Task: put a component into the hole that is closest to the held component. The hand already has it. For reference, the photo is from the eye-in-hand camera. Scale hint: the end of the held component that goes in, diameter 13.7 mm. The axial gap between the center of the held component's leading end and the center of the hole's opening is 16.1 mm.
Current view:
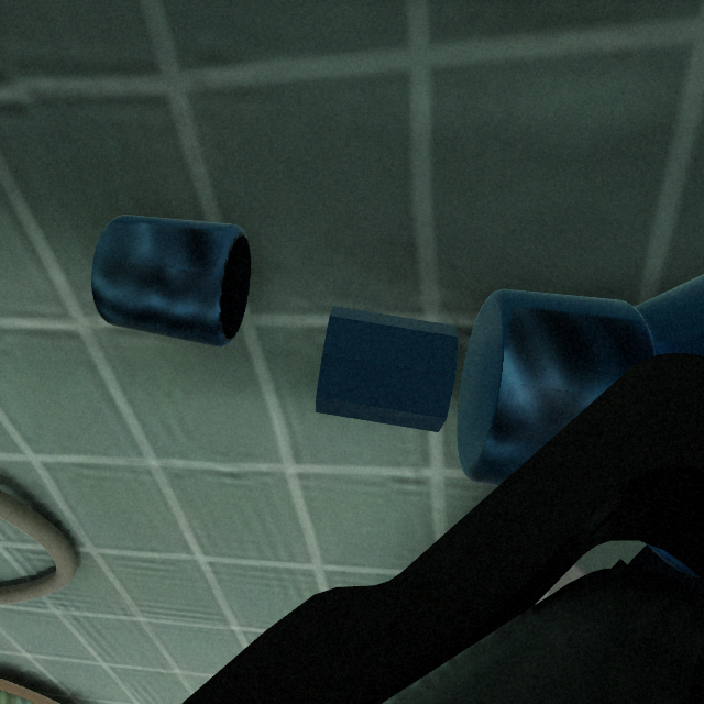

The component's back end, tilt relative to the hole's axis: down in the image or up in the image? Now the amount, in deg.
0 deg
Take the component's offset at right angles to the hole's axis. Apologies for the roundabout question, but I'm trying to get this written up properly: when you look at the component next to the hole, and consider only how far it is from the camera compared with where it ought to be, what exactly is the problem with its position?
It's too close to the camera
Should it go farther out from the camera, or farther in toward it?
Farther out from the camera, 10.7 mm.
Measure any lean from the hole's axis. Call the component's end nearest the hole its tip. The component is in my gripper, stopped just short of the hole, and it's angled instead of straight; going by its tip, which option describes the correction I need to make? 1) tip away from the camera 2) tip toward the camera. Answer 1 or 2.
1
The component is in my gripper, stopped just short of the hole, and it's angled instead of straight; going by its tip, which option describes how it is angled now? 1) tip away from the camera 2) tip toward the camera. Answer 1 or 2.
2
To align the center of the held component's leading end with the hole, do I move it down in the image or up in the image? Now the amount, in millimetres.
8.3 mm up
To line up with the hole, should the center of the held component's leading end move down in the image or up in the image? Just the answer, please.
up
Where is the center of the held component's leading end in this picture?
(323, 358)
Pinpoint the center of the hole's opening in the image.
(236, 288)
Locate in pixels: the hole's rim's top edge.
(244, 236)
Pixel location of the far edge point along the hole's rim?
(248, 291)
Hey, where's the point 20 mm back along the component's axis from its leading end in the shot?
(469, 381)
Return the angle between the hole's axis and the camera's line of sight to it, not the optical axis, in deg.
75
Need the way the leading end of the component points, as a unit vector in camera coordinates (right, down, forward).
[-0.99, -0.16, 0.00]
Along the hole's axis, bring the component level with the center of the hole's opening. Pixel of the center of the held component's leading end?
(208, 341)
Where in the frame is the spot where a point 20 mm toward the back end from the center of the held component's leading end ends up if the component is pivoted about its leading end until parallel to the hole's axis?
(470, 381)
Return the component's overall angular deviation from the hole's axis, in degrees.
3
